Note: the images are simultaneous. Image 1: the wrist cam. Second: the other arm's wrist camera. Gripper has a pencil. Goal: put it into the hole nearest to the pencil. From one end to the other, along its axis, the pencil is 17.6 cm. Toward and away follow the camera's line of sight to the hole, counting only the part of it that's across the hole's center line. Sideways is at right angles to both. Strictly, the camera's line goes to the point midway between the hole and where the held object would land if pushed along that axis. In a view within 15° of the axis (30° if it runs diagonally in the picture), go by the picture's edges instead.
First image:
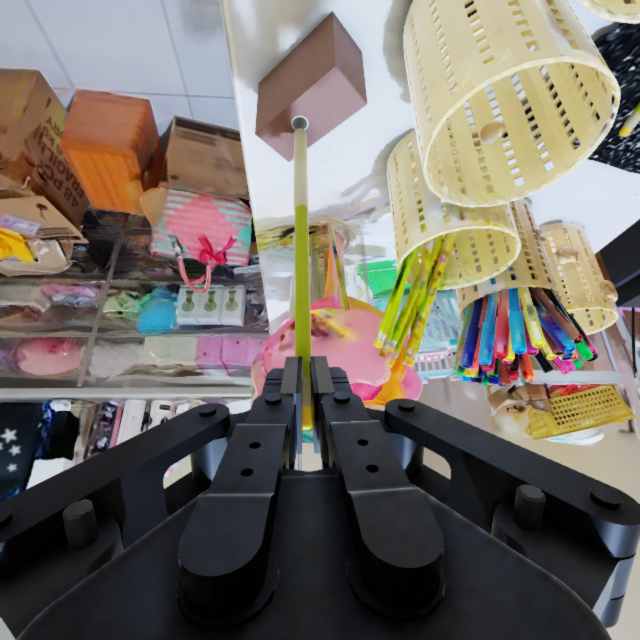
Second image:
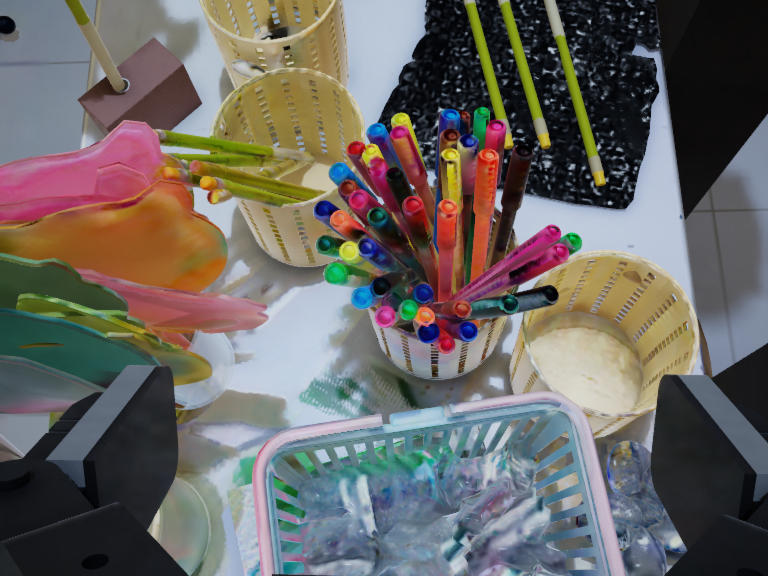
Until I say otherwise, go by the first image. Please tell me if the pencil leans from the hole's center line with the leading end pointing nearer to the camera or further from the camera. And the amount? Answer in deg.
Further, 4.1°

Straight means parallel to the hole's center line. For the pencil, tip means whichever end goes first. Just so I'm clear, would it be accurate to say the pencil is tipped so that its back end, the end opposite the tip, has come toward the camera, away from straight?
Yes

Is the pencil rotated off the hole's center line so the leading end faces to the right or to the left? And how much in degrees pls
Left, 0.6°

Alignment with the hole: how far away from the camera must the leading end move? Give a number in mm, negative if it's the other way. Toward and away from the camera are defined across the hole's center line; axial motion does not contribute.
-3

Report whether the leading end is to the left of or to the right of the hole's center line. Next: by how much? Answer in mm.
0 mm
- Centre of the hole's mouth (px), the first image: [299, 123]
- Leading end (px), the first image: [300, 132]
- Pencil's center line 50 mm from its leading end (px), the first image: [301, 191]
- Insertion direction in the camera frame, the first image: [-0.02, -0.91, 0.41]
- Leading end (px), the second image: [119, 87]
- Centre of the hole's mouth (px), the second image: [121, 85]
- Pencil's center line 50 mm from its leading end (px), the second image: [90, 34]
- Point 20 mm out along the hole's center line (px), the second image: [110, 67]
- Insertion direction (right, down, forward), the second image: [0.04, 0.31, 0.95]
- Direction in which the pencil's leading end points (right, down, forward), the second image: [0.03, 0.38, 0.93]
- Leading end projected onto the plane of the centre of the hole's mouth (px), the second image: [121, 90]
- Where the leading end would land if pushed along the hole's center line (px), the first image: [300, 128]

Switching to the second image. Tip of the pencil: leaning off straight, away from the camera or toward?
Toward
